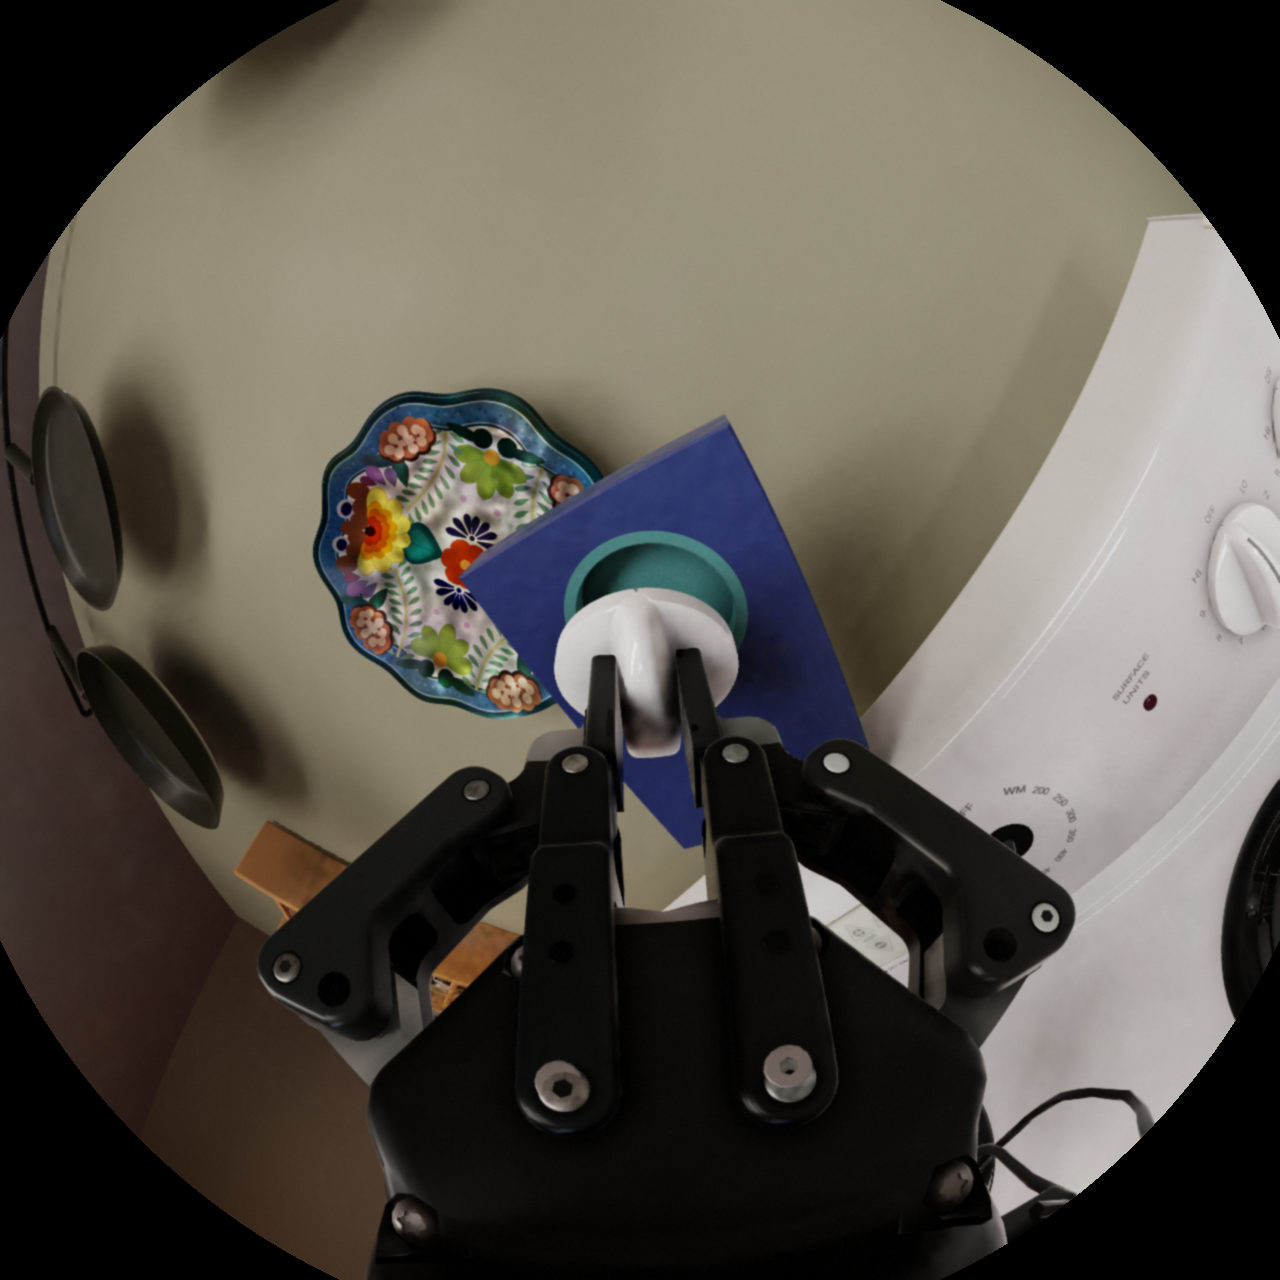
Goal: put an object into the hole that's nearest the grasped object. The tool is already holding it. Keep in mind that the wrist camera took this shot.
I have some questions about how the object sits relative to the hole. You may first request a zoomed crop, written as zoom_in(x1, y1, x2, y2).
zoom_in(480, 480, 840, 840)
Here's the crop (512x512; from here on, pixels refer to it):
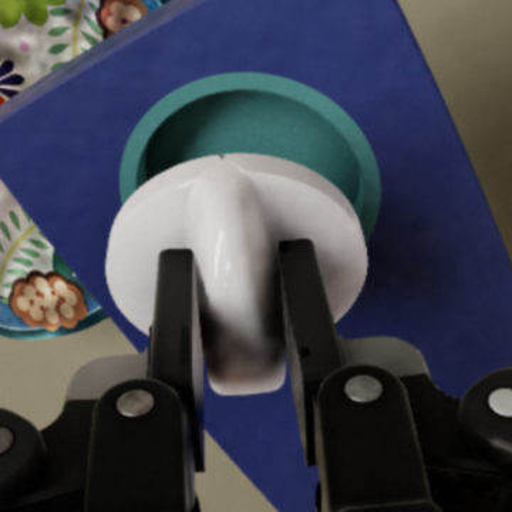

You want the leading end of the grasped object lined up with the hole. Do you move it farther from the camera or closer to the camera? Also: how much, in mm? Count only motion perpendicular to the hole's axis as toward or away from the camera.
Closer, 0.3 mm

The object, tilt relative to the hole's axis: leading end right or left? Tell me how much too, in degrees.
Left, 8°

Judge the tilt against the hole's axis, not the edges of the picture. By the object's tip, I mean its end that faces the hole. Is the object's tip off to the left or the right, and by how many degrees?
The left, 8°

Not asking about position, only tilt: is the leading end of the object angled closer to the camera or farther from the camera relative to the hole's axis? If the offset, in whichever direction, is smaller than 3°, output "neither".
Closer

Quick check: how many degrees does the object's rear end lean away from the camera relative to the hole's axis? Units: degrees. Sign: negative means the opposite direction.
8
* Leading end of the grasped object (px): (236, 257)
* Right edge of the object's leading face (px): (359, 264)
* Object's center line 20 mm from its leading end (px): (240, 336)
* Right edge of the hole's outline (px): (360, 215)
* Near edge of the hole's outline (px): (265, 91)
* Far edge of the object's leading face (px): (220, 338)
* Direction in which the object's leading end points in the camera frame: [-0.03, -0.66, 0.75]

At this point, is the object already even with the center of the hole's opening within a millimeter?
No
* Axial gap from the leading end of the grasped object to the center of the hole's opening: 23.6 mm
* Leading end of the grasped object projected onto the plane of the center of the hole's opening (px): (245, 197)
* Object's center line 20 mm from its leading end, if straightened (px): (225, 323)
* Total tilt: 11°
